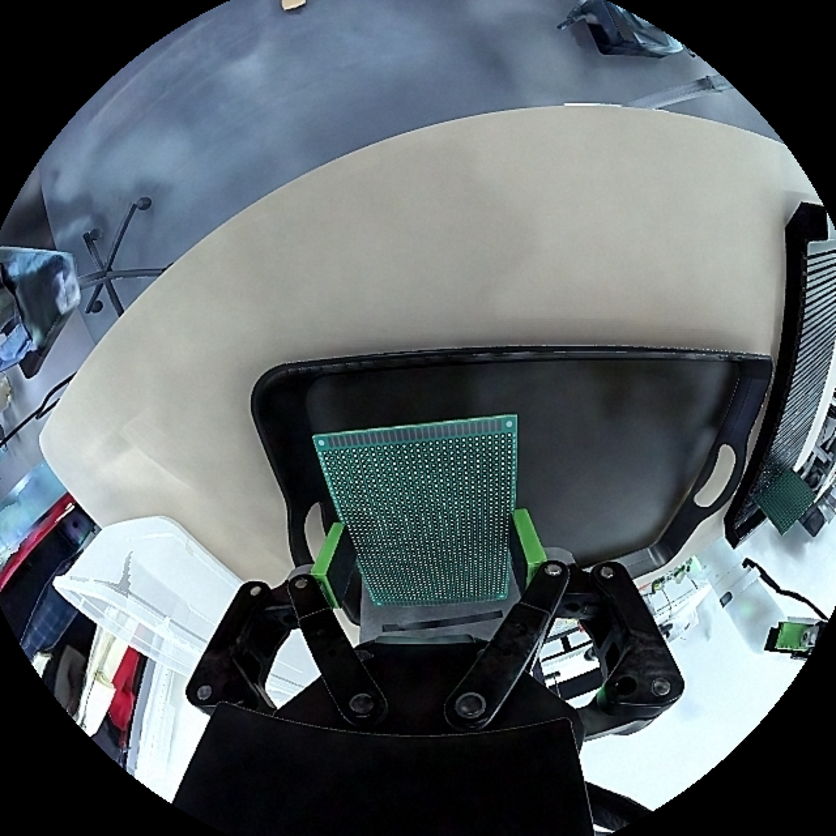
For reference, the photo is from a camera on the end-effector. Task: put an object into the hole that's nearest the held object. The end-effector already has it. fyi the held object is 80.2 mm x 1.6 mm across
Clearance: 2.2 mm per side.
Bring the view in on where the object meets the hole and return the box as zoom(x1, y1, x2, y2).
zoom(220, 300, 590, 670)
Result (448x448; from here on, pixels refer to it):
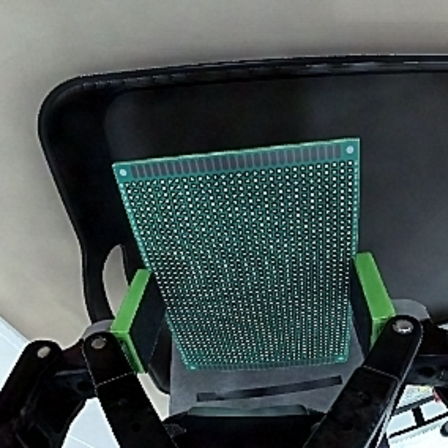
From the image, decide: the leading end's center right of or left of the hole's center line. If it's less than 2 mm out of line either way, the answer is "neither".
neither
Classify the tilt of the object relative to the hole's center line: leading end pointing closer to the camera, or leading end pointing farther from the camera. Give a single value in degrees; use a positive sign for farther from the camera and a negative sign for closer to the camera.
-8
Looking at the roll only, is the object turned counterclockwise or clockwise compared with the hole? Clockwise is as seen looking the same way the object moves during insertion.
Clockwise
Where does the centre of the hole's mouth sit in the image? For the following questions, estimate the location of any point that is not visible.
(269, 391)
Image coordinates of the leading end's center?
(266, 367)
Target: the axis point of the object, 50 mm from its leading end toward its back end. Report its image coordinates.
(256, 305)
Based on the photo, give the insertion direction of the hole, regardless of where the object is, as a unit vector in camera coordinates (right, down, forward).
[0.11, 0.85, 0.52]
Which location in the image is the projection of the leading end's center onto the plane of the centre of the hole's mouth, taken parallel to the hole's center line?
(269, 391)
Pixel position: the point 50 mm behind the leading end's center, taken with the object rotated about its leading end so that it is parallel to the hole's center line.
(259, 317)
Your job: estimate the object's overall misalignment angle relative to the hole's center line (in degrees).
8 degrees
